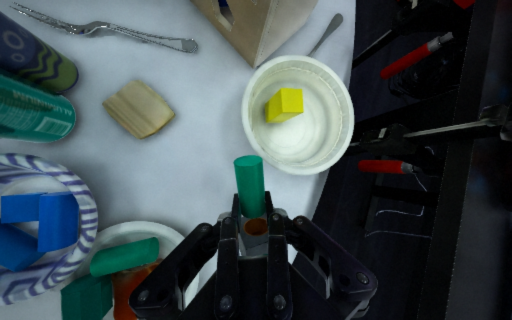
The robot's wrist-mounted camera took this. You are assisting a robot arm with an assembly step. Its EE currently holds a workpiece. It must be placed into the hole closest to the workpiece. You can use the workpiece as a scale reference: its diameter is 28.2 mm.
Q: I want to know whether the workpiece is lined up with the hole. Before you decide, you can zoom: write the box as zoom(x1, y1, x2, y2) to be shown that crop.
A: zoom(190, 140, 310, 260)
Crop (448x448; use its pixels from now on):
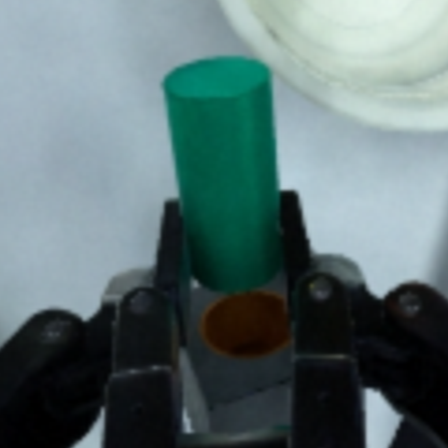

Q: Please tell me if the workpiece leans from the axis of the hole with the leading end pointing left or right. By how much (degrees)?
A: 1° right

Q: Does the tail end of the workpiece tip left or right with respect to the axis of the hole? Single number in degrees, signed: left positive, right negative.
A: 1

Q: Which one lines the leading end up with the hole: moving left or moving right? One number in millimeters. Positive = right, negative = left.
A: 2.4

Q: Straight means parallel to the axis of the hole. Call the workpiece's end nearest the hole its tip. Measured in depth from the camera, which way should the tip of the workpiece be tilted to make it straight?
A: Toward the camera

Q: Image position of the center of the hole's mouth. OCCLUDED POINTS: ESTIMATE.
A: (249, 321)

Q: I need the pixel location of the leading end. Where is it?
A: (236, 259)

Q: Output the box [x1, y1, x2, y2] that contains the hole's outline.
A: [203, 292, 296, 355]

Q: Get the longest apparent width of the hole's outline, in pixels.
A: 93

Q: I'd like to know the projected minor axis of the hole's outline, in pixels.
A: 63

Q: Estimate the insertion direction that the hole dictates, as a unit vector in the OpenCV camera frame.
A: [0.08, 0.96, 0.26]

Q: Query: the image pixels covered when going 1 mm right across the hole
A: 3.2

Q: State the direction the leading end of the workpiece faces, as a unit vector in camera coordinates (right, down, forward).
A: [0.08, 0.92, 0.37]

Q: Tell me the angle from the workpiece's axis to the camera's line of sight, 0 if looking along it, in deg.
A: 50

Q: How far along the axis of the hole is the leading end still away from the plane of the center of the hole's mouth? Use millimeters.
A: 23.9 mm

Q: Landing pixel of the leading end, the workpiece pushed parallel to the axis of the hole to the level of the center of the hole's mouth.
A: (242, 327)

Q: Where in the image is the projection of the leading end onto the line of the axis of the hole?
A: (243, 254)
